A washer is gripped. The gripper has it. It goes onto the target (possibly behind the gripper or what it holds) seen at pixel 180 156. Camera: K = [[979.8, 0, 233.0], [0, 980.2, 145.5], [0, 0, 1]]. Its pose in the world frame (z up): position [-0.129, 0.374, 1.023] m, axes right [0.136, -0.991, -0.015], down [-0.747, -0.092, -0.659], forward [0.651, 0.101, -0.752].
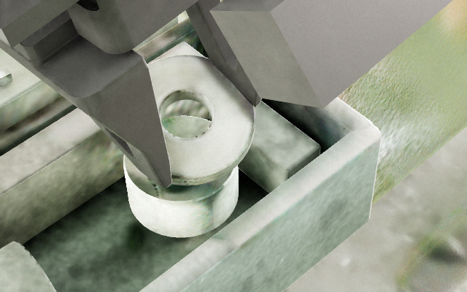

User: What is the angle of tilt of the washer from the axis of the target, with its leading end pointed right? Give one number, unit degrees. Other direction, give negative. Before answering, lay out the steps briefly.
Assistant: Leading end at (186, 123)
10 mm back along its center line: (186, 109)
If it were straight, that would be at (184, 102)
The difference has a component of 1.2 px right
At about 3.04 px/mm, that's 1.2 / 3.04 = 0.4 mm
Its top leans asin(0.4 / 10) = 2° that way, so its leading end points left
=> -2

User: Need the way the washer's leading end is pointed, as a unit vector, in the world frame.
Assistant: [0.26, 0.10, -0.96]

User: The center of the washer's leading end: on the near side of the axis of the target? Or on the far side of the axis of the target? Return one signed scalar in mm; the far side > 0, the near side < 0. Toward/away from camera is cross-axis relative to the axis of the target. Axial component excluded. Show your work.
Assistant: Leading end at (186, 123), target at (180, 156)
Gap along the axis ≈ 16.4 mm
Pushed straight on, it lands at (188, 154)
Its miss has a component of 1.3 px to the far side
Scale that way ≈ 2.16 px/mm
Offset = 1.3 / 2.16 = 0.6 mm
=> 0.6

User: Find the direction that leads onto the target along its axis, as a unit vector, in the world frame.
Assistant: [0.00, 0.00, -1.00]

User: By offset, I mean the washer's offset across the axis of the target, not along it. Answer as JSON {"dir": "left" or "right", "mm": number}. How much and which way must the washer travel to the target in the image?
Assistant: {"dir": "left", "mm": 3.1}

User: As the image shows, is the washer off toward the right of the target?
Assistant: Yes

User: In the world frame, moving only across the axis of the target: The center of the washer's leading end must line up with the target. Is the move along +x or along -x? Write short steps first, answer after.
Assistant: Move right ≈ -3.1 mm, along [0.23, -0.97, 0.00]
Move to the far side ≈ -0.6 mm, along [0.97, 0.23, 0.00]
x: -3.1 × 0.23 + -0.6 × 0.97 = -1.3 mm
=> -x

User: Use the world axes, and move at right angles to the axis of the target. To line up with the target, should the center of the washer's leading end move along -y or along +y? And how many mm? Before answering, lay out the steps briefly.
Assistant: Move right ≈ -3.1 mm, along [0.23, -0.97, 0.00]
Move to the far side ≈ -0.6 mm, along [0.97, 0.23, 0.00]
y: -3.1 × -0.97 + -0.6 × 0.23 = 2.9 mm
=> 2.9 mm +y

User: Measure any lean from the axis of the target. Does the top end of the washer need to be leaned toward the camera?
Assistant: No
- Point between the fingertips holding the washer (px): (201, 137)
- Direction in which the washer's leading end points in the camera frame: [-0.05, 0.43, 0.90]
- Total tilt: 16°
